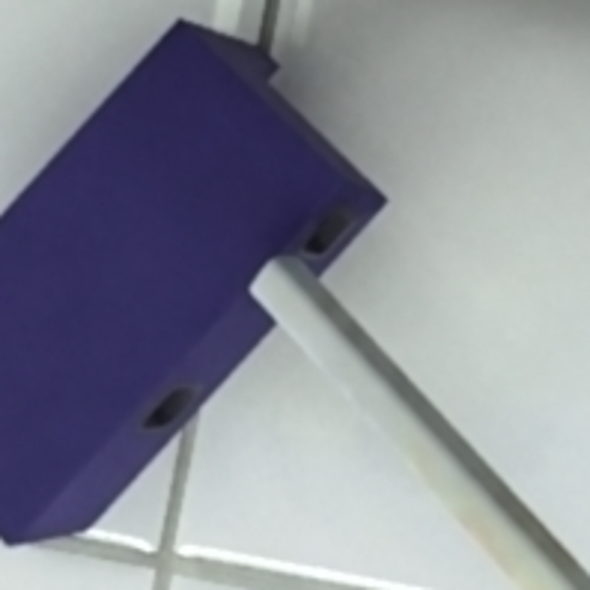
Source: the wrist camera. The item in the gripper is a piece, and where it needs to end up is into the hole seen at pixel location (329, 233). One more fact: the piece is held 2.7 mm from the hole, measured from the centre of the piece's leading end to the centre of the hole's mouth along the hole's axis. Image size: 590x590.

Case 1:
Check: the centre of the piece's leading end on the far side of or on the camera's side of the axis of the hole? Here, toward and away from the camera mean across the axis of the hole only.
Camera's side
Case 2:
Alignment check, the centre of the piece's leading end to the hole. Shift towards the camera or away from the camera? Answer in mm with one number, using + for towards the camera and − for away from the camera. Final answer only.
-8.8
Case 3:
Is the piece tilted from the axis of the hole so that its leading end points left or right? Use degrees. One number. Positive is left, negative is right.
-1
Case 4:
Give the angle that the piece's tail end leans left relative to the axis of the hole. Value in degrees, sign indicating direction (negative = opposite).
1
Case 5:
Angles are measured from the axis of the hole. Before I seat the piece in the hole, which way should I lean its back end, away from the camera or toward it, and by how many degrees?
Away from the camera, by 7 degrees.
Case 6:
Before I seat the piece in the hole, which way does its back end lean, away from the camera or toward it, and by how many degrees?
Toward the camera, by 7 degrees.
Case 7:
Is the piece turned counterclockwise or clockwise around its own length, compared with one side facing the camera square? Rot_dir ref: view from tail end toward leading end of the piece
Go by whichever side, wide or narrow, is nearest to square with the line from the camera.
Counterclockwise
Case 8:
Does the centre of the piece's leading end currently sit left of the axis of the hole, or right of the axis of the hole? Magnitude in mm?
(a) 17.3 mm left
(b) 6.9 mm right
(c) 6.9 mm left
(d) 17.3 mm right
c
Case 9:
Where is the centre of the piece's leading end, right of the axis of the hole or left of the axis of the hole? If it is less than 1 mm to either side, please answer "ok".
Left
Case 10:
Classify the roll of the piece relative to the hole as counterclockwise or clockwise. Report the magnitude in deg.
Unclear from this view: somewhere between 7° counterclockwise and 36° counterclockwise. I'd look again from closer, or from another side.
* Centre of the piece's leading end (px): (275, 274)
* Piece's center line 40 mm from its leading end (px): (548, 574)
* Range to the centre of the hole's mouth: 13.0 cm
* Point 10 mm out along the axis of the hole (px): (391, 295)
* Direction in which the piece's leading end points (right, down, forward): [-0.69, -0.64, 0.35]
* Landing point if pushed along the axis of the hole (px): (257, 256)
